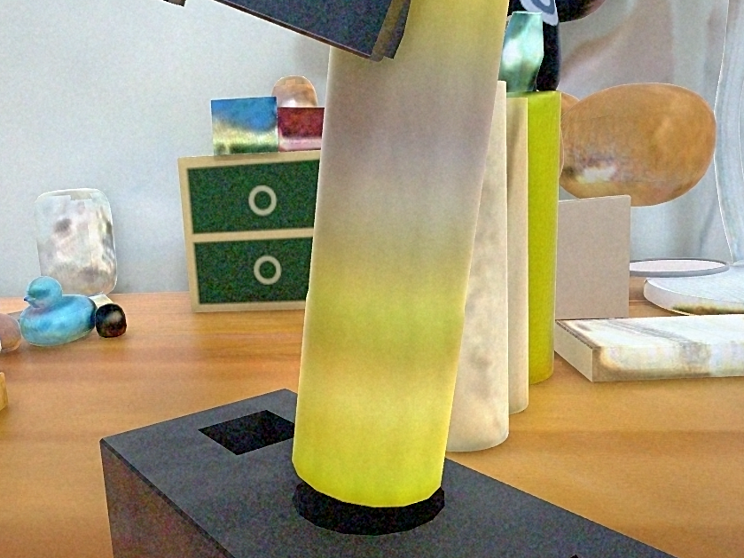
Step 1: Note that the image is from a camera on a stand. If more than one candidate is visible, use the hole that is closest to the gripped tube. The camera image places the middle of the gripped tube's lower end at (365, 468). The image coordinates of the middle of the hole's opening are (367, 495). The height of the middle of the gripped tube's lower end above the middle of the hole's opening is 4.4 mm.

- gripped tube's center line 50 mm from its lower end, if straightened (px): (349, 127)
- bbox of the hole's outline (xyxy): [291, 462, 444, 535]
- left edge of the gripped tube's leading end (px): (291, 460)
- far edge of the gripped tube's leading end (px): (364, 436)
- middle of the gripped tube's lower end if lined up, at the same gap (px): (366, 468)
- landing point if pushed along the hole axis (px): (366, 496)
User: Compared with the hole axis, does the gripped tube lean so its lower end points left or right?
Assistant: left
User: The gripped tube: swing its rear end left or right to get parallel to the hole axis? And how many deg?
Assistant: left, 9°
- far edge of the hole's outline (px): (366, 462)
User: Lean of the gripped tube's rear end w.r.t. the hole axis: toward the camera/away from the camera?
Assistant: toward
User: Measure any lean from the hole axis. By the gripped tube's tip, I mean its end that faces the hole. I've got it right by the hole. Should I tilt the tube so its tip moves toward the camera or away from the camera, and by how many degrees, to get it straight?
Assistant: Tip toward the camera, 3°
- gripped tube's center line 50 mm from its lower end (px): (405, 127)
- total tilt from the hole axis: 9°
